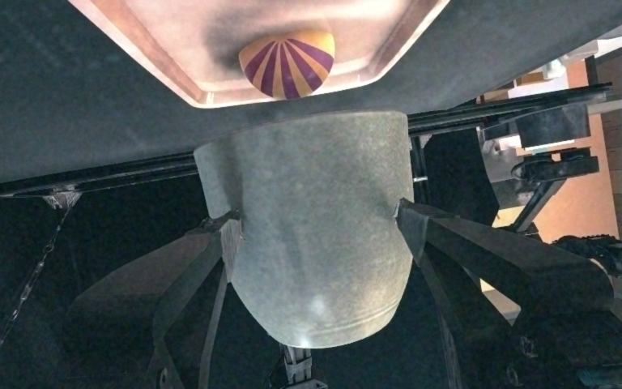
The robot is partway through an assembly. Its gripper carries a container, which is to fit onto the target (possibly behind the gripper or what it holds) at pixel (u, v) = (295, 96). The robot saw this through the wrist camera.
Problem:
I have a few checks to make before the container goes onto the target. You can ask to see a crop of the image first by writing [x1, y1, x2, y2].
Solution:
[180, 0, 510, 330]
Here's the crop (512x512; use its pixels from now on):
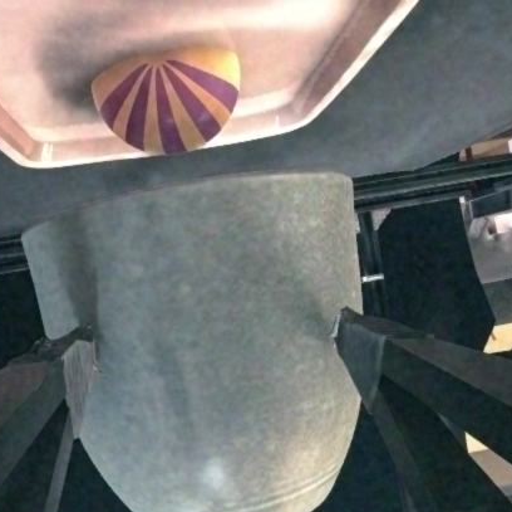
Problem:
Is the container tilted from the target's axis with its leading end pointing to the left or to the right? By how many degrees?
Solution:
0.3° right
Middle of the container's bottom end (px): [189, 212]
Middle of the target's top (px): [178, 150]
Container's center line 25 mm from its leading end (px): [199, 275]
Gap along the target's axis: 23.7 mm
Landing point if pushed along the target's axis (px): [178, 151]
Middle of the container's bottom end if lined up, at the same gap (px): [188, 211]
